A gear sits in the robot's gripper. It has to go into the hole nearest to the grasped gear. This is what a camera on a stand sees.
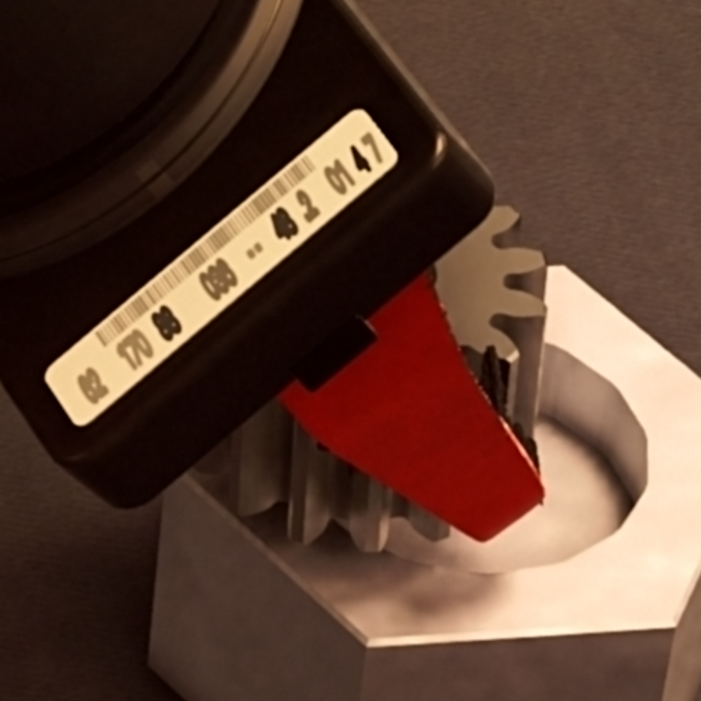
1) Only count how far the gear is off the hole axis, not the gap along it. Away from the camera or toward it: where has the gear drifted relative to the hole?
Toward it
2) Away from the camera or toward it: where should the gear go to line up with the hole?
Away from it
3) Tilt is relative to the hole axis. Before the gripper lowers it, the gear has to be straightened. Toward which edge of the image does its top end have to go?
Right
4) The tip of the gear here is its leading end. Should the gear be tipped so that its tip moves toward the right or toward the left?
Its tip should move toward the left.
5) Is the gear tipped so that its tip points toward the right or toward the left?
Its tip points toward the right.
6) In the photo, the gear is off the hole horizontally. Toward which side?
The left side
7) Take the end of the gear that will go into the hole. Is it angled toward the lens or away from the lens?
Away from the lens
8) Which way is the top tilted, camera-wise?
Toward the camera.
